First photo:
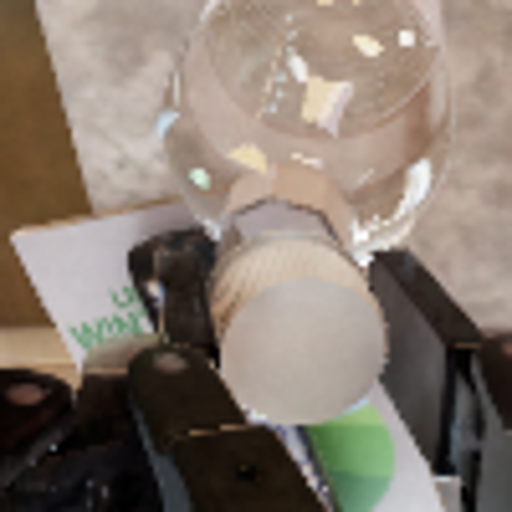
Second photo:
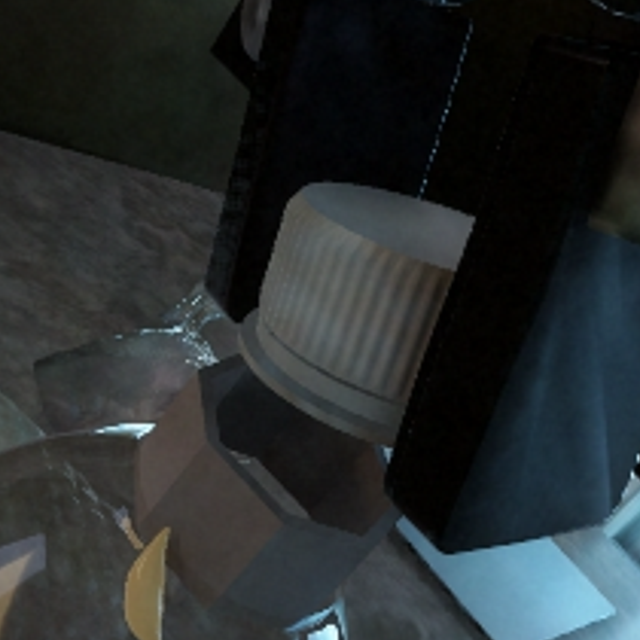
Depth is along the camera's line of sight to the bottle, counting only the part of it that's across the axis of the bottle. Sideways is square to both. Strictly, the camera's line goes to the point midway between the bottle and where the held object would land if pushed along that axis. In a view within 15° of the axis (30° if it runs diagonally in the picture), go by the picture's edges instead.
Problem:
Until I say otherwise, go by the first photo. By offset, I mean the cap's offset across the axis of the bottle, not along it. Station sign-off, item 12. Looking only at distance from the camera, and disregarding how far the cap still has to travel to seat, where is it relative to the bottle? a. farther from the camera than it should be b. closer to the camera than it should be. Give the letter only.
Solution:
a
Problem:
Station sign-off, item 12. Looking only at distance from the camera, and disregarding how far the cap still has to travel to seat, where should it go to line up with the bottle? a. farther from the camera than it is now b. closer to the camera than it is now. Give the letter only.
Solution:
b
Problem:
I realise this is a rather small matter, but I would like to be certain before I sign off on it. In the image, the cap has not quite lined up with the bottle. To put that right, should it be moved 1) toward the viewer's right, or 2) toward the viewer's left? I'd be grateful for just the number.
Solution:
2
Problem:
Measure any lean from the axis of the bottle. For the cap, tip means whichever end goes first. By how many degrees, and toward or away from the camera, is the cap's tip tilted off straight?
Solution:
15 degrees, away from the camera.
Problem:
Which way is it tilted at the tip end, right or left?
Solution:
left
